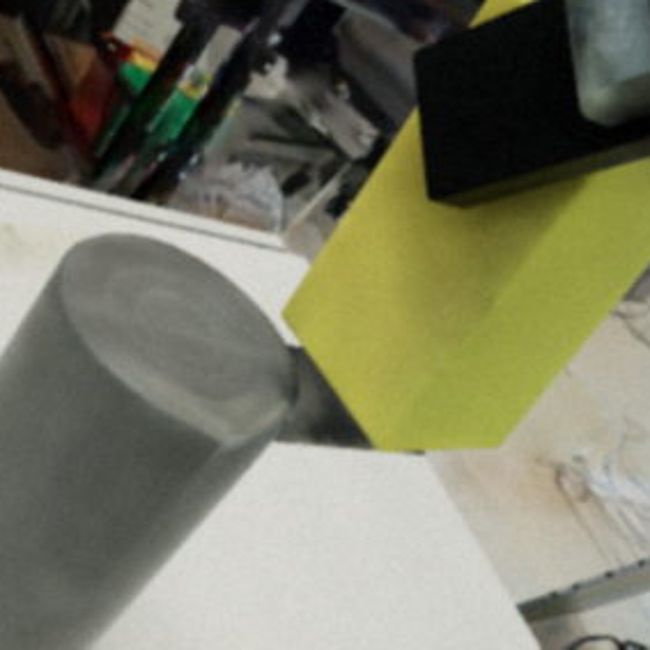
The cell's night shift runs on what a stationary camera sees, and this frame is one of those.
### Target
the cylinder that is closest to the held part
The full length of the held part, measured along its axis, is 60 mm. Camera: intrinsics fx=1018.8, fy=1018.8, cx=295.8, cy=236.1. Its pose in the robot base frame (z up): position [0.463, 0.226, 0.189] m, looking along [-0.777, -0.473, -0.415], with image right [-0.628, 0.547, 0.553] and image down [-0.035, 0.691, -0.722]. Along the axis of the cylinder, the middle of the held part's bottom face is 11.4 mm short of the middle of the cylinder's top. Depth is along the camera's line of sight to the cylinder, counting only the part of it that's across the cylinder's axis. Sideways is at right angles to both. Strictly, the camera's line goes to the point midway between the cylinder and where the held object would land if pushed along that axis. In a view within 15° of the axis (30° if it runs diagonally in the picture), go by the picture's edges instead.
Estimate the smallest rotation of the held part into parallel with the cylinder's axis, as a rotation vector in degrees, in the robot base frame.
[-5, -1, 0]
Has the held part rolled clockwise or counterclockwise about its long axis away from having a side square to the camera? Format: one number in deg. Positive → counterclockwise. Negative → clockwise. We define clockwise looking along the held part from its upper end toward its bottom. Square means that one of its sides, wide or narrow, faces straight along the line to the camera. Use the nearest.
-32
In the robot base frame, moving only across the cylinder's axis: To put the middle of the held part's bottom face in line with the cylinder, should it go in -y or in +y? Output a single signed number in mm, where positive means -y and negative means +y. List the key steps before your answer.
Move right ≈ -29.7 mm, along [-0.45, 0.89, 0.00]
Move away from the camera ≈ -8.4 mm, along [-0.89, -0.45, 0.00]
y: -29.7 × 0.89 + -8.4 × -0.45 = -22.7 mm
=> 22.7
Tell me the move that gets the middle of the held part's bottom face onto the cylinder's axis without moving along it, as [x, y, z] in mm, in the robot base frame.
[21.0, -22.6, 0.0]
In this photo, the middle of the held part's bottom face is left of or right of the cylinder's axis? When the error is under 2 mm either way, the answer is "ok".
Right
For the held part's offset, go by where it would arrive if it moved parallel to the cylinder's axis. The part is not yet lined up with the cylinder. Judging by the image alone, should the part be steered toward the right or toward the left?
Toward the left
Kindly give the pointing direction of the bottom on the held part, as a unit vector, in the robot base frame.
[-0.01, 0.08, -1.00]
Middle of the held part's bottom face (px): (388, 382)
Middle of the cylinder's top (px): (184, 331)
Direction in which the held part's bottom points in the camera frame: [-0.50, 0.78, 0.38]
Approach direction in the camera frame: [-0.55, 0.72, 0.41]
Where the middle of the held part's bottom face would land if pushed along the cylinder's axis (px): (346, 429)
